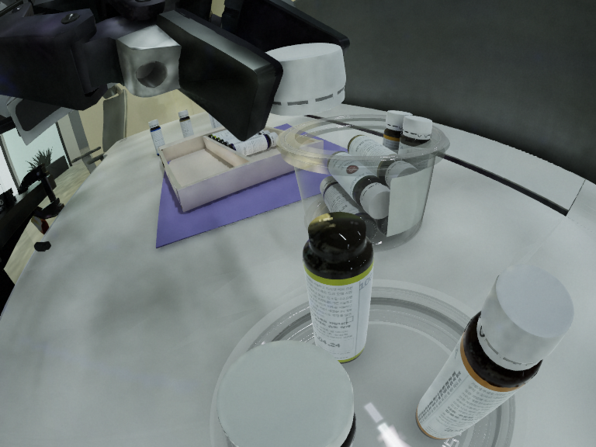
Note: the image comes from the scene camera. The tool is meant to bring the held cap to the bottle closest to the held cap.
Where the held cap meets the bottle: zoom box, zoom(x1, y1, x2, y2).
zoom(150, 40, 420, 310)
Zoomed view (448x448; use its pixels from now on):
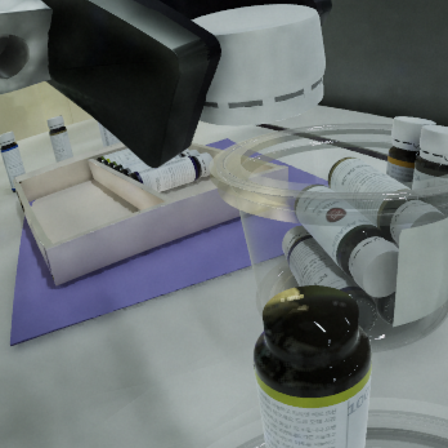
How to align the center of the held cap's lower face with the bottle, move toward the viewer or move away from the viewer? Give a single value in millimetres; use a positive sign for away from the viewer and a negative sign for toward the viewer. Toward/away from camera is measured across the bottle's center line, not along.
-2.0
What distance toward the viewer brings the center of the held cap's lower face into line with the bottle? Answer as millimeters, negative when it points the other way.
2.0
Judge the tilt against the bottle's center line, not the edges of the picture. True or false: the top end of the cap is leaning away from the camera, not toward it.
False
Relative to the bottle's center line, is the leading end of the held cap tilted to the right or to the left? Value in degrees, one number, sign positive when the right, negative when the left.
1
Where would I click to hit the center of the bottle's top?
[310, 310]
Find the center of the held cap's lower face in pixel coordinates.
[257, 99]
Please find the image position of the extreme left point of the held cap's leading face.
[192, 108]
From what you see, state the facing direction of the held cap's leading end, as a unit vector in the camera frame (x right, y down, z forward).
[0.15, 0.68, 0.72]
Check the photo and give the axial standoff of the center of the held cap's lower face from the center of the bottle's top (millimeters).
38.7 mm
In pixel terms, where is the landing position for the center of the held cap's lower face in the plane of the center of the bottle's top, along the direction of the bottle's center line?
[279, 306]
